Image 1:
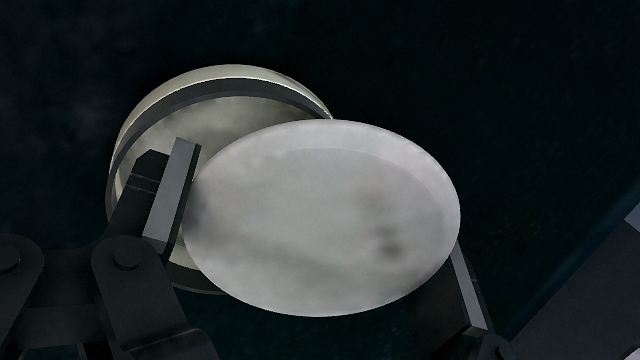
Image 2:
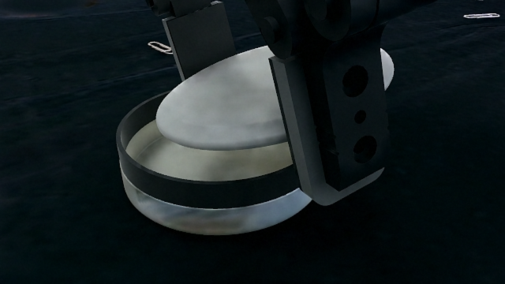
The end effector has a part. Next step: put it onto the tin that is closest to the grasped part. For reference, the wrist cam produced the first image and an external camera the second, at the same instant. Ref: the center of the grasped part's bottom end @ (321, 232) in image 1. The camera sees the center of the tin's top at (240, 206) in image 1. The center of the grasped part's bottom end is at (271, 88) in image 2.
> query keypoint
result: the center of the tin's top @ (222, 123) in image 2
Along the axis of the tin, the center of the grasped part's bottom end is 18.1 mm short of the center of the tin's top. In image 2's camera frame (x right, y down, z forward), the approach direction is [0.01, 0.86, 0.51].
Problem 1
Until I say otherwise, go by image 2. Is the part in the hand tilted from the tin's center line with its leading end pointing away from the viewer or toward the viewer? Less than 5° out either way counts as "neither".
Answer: neither
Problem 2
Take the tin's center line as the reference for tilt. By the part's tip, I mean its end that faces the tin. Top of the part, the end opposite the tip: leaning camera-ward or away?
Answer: Away
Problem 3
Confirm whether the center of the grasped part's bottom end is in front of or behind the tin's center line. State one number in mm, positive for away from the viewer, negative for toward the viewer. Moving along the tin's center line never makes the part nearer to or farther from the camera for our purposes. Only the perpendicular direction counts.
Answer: -11.6
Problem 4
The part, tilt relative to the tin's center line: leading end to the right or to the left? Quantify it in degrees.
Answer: 14° right
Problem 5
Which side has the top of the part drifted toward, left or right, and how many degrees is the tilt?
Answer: Left, 14°
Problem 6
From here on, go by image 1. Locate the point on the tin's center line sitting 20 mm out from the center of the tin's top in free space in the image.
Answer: (247, 252)
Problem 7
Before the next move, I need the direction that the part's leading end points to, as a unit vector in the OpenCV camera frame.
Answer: [-0.02, -0.65, 0.76]
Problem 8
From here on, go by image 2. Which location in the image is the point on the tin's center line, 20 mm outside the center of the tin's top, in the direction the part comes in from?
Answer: (219, 70)
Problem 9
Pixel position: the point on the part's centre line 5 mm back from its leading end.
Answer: (267, 74)
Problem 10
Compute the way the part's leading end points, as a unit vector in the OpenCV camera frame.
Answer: [0.24, 0.85, 0.46]
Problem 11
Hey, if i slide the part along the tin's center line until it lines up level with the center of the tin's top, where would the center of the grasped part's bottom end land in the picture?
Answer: (270, 138)
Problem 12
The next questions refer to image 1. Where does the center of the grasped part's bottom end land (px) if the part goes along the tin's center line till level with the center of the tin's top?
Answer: (307, 193)
